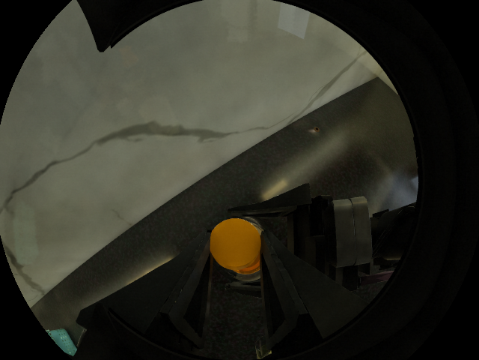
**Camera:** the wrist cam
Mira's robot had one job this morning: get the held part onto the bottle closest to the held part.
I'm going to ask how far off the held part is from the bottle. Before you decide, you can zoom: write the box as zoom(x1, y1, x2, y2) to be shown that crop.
zoom(180, 170, 300, 290)
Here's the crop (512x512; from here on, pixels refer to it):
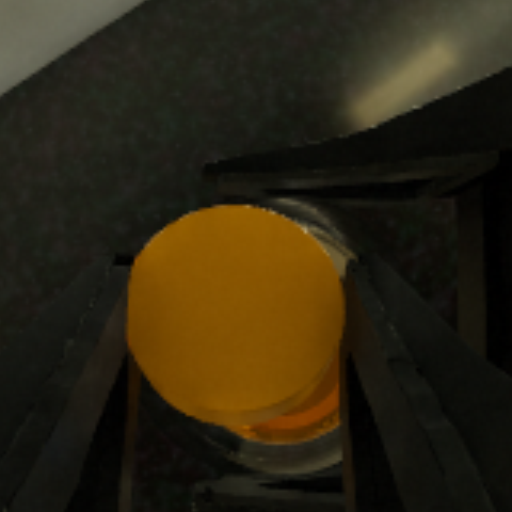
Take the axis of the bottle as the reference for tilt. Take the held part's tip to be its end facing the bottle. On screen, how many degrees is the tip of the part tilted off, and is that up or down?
14°, down
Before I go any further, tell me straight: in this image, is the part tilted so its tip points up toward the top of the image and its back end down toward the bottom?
No
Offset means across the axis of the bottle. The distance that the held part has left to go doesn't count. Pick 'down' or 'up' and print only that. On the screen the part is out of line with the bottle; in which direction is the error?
up
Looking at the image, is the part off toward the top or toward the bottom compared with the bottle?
It's off toward the top of the image.
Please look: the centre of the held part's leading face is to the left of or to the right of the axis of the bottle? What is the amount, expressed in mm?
7.2 mm left
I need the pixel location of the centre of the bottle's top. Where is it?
(284, 358)
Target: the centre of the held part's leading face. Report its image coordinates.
(234, 326)
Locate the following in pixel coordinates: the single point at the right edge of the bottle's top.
(367, 356)
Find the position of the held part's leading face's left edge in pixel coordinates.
(133, 323)
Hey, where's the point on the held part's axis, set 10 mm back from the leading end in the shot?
(233, 309)
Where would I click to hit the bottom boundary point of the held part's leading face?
(234, 426)
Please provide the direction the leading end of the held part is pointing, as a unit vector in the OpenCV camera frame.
[-0.01, 0.58, 0.81]
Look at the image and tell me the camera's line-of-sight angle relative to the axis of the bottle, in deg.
4
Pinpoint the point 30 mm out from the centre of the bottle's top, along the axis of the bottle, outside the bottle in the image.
(293, 375)
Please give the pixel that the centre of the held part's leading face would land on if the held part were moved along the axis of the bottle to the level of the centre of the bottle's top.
(235, 325)
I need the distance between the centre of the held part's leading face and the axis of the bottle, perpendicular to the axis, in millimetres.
8.8
